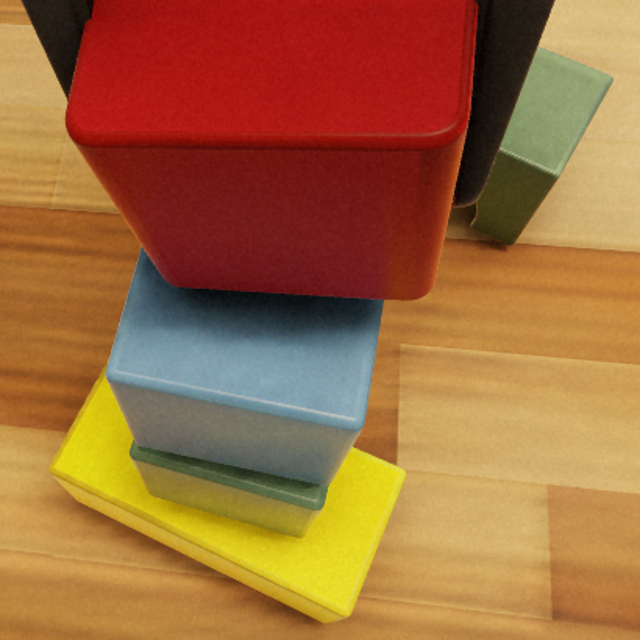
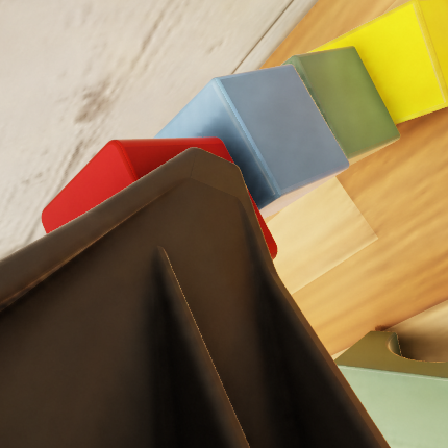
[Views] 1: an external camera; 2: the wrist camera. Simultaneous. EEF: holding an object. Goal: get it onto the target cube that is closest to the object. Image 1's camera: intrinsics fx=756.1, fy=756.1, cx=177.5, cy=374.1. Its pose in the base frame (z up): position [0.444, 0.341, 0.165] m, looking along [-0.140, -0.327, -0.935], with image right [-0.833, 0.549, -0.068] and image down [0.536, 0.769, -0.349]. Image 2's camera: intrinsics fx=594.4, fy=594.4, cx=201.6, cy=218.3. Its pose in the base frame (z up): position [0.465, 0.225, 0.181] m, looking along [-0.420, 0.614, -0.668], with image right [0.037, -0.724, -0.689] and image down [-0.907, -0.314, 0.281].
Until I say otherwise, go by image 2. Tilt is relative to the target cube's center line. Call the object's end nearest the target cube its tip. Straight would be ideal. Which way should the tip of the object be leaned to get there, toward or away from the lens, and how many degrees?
Toward the lens, 7°
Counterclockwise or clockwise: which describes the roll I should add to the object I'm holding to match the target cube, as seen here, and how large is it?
Clockwise, 3°.
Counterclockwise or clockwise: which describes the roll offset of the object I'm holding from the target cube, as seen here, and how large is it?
Counterclockwise, 3°.
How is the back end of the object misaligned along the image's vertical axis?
Tilted up
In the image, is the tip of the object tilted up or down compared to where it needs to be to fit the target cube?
down
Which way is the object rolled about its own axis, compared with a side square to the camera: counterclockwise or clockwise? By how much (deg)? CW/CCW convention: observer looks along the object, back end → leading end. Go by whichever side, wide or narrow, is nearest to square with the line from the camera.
counterclockwise, 20°
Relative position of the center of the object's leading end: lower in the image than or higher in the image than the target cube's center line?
lower
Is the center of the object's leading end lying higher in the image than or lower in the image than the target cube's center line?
lower
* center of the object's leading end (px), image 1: [304, 173]
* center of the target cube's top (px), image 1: [256, 284]
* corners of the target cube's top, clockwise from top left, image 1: [162, 160], [401, 197], [366, 430], [101, 378]
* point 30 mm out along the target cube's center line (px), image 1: [268, 104]
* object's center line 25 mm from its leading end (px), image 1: [279, 11]
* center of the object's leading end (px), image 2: [205, 224]
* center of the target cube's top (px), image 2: [206, 167]
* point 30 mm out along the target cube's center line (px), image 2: [99, 202]
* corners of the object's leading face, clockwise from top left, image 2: [140, 200], [219, 131], [284, 254], [192, 310]
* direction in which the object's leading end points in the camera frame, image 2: [0.65, -0.12, 0.75]
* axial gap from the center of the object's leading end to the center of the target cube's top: 6 mm
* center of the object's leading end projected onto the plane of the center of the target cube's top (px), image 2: [223, 217]
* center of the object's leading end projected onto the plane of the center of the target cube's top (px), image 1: [300, 203]
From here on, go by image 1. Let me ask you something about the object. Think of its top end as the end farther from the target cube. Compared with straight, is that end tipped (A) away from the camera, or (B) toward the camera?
B
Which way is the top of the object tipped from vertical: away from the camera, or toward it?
toward
